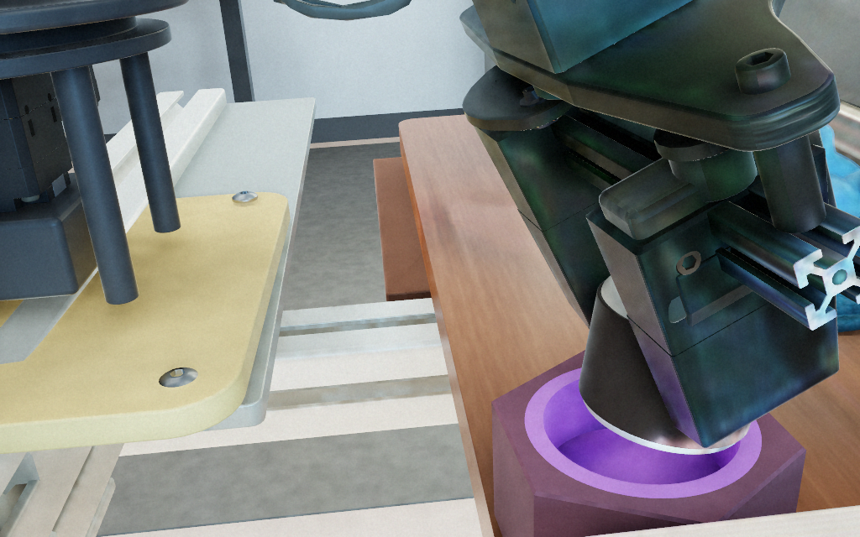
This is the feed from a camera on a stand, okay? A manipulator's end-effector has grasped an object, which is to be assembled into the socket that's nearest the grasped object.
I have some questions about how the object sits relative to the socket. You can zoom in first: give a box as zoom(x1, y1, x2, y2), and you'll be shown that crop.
zoom(390, 137, 790, 537)
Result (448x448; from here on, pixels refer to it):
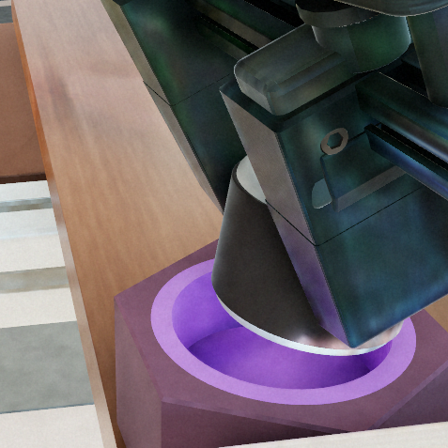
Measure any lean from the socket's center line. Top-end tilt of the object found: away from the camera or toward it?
The top end is tilted 5° away from the camera.
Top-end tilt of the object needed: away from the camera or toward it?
The top end needs tilting 5° toward the camera.
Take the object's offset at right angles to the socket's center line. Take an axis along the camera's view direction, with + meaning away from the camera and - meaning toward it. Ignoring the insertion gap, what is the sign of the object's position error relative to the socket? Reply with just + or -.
-
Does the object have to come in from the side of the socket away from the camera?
No
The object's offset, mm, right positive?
3.7 mm
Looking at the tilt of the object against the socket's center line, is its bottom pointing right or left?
left
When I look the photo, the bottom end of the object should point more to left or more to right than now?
right
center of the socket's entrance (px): (279, 319)
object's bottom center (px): (301, 307)
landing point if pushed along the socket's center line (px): (300, 327)
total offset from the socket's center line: 4.0 mm
